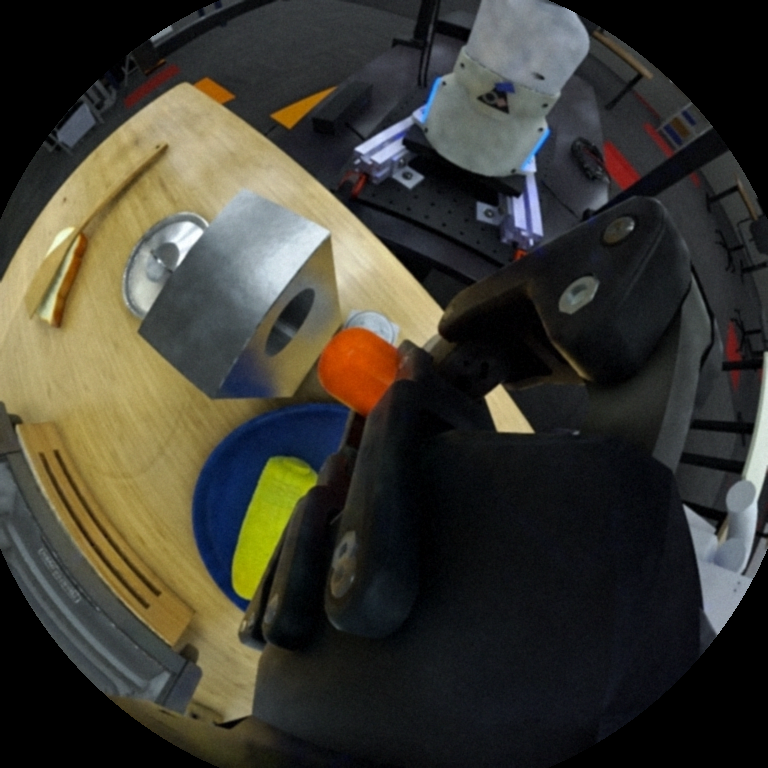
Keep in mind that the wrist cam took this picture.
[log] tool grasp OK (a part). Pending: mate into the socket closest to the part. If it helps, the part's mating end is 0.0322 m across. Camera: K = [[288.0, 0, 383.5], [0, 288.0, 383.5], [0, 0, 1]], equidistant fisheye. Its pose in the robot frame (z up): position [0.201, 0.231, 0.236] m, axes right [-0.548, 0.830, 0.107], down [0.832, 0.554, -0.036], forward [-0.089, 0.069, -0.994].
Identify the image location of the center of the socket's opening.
(290, 323)

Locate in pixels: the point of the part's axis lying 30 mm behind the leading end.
(384, 385)

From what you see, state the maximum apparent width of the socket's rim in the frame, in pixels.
81 px

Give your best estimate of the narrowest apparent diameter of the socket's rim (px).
25 px

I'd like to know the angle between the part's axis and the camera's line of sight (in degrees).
82.0°

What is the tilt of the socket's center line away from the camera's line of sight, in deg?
71.8°

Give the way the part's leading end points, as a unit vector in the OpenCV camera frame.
[-0.83, -0.56, -0.10]

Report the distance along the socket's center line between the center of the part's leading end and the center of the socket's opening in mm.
20.0 mm

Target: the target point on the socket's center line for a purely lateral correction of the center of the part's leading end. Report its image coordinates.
(326, 347)

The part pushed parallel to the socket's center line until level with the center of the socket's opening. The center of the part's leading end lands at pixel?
(289, 321)

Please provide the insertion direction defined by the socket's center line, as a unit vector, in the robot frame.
[0.00, -1.00, 0.00]

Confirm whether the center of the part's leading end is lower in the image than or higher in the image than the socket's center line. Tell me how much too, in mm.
higher, 0.2 mm

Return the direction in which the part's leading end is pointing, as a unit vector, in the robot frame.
[0.00, -1.00, 0.03]

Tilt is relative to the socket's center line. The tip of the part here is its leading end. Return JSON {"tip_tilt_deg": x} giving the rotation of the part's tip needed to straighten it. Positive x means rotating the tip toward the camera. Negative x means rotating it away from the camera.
{"tip_tilt_deg": -1.7}

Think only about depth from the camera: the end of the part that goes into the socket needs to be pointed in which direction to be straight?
Away from the camera
